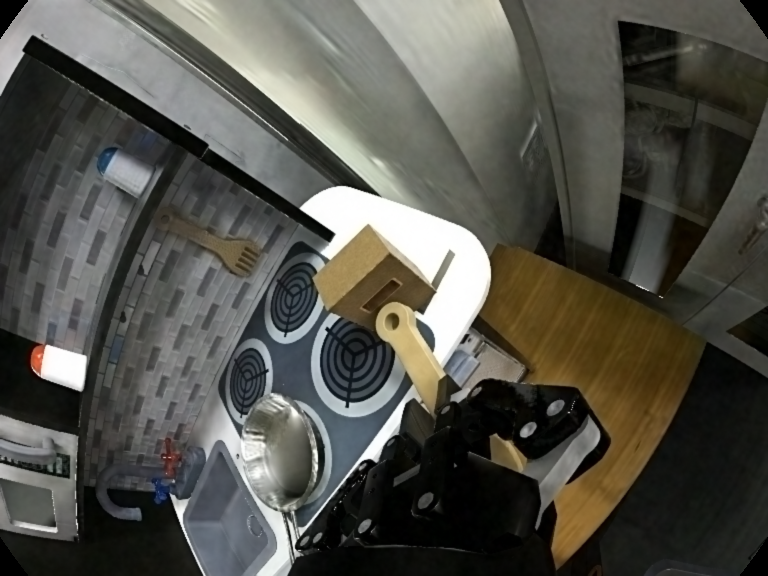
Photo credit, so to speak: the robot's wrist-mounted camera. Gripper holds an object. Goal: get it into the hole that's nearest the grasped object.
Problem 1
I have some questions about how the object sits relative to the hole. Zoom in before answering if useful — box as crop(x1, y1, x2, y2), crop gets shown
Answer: crop(340, 270, 500, 430)
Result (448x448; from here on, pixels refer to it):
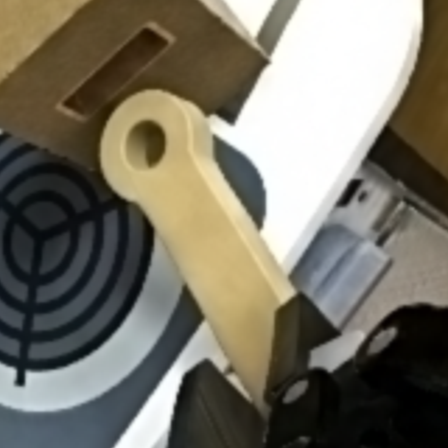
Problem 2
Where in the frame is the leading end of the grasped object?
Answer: [130, 108]
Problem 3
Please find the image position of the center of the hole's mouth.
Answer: [115, 73]
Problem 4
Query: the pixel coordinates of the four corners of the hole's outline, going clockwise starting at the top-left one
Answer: [59, 103], [146, 25], [171, 43], [87, 118]
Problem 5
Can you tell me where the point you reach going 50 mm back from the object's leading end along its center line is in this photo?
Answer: [221, 259]
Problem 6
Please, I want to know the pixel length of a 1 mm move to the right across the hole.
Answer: 3.8
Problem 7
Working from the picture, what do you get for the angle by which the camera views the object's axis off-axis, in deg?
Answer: 55.5°
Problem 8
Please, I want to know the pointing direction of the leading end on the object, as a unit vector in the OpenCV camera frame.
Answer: [-0.42, -0.67, 0.62]
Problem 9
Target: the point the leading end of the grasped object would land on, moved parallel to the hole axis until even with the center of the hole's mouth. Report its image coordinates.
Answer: [114, 83]
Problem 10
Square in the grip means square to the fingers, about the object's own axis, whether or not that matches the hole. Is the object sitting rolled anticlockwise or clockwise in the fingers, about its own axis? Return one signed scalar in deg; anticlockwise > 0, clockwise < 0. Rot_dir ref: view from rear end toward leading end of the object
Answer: 3.7
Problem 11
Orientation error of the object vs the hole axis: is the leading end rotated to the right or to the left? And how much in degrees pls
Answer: right, 0.8°
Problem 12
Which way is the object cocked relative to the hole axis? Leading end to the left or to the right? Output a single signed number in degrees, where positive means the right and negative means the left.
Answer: 0.8
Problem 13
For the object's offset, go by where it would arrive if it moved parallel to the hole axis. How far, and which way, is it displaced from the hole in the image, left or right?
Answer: 2 mm left
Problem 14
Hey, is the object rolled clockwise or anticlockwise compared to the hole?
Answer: anticlockwise
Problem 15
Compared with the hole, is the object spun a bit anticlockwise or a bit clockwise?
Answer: anticlockwise
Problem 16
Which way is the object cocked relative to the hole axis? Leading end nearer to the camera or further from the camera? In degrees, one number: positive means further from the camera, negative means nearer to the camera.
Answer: 1.2
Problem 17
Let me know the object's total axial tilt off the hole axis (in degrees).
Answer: 1.4°
